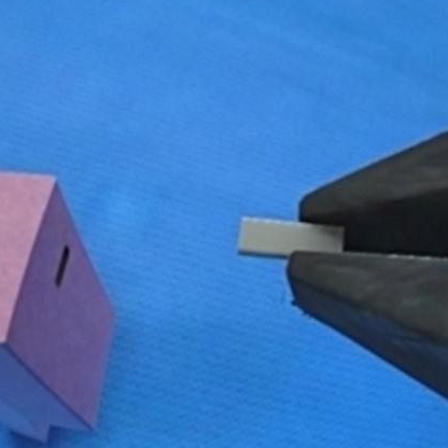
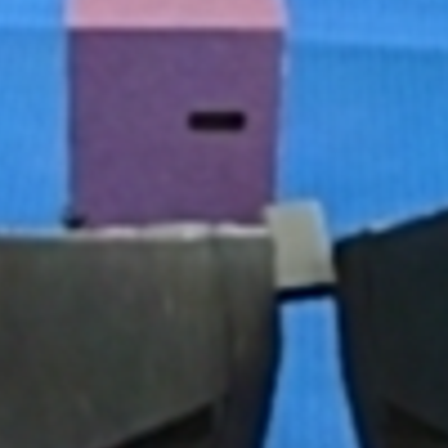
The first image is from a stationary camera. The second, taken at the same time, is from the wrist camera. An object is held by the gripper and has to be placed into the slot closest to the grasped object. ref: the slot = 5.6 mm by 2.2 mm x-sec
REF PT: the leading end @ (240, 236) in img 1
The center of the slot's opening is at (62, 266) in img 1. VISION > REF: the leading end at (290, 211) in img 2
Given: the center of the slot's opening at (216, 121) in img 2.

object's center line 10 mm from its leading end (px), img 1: (318, 243)
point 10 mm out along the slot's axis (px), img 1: (132, 274)
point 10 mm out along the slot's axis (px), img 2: (221, 170)
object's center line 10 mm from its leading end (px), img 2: (302, 272)
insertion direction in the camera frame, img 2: [-0.09, -0.50, 0.86]
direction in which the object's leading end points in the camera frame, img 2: [-0.09, -0.47, 0.87]
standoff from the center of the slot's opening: 23.8 mm
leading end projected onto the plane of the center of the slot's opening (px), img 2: (269, 89)
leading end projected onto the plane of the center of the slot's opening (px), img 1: (65, 217)

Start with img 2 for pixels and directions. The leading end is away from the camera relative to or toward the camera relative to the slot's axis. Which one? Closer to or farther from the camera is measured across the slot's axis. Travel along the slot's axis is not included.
toward

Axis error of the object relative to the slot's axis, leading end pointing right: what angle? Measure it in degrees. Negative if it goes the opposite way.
-1

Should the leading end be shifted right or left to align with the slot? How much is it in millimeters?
left, 5.7 mm

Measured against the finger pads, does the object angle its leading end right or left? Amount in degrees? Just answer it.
left, 6 deg

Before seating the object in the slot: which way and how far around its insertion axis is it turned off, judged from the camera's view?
counterclockwise 8°

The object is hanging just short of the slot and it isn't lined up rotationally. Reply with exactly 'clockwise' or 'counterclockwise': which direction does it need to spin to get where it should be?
clockwise

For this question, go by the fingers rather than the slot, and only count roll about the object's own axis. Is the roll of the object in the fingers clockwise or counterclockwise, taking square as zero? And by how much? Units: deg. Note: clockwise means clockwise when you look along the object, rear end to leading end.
0 deg
